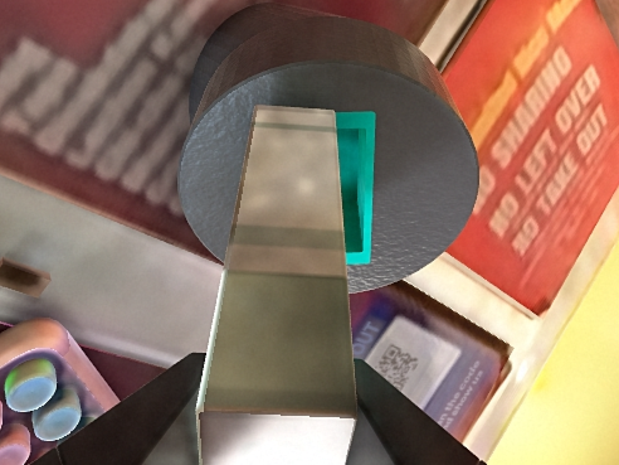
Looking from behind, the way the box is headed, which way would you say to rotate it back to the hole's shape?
Counterclockwise.
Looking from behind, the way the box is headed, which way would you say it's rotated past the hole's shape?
Clockwise.
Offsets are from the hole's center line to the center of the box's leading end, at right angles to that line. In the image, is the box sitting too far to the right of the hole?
No
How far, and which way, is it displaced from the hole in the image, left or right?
13.0 mm left
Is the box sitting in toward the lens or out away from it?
in
